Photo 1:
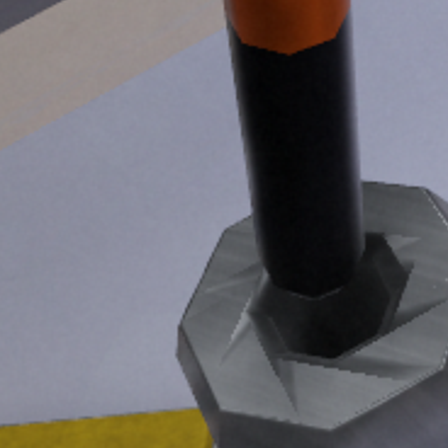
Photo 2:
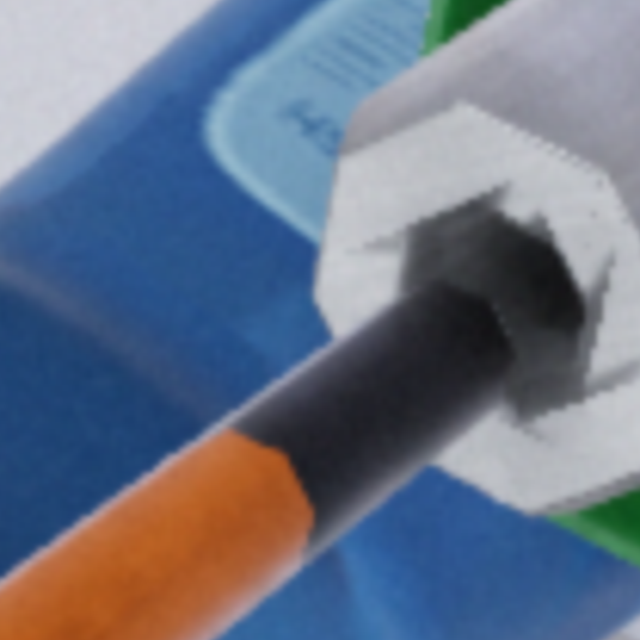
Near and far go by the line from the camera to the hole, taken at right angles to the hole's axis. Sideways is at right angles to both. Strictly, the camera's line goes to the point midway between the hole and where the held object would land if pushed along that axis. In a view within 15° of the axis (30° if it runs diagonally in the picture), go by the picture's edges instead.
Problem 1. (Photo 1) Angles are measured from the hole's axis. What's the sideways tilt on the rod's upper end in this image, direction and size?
Right, 12°
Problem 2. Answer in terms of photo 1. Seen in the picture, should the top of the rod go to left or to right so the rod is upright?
left
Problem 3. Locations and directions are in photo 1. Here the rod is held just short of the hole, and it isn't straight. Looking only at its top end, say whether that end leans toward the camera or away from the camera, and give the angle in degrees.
Toward the camera, 6°
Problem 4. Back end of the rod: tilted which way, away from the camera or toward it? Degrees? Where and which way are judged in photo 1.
Toward the camera, 6°
